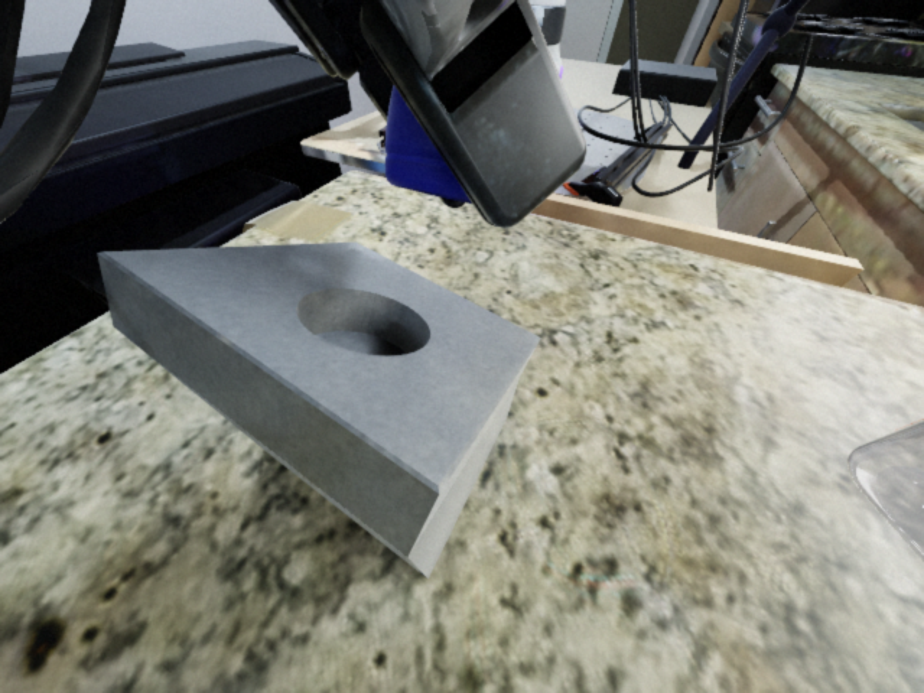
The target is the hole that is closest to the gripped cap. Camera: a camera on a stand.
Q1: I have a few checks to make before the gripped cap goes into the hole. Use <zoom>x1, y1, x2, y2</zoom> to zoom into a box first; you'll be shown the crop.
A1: <zoom>230, 150, 620, 540</zoom>
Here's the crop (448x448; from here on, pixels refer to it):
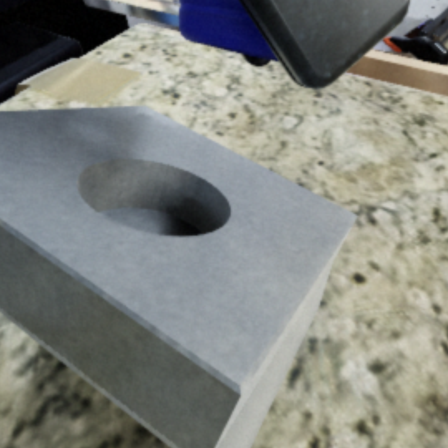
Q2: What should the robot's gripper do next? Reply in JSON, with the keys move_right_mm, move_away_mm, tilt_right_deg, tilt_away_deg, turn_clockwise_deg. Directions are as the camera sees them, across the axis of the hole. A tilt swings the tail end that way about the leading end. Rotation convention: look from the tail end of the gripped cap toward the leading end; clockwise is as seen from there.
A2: {"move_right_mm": -11.0, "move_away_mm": -10.9, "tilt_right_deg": 8, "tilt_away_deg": -6, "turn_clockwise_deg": 0}
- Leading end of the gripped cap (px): (251, 55)
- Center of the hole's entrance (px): (160, 192)
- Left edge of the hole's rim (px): (81, 171)
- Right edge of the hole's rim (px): (231, 212)
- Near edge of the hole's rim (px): (143, 231)
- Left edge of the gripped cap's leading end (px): (179, 38)
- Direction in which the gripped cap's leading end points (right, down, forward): [-0.20, 0.90, 0.40]
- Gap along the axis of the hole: 31.5 mm
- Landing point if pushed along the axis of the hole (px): (211, 185)
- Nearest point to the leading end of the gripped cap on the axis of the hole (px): (194, 38)
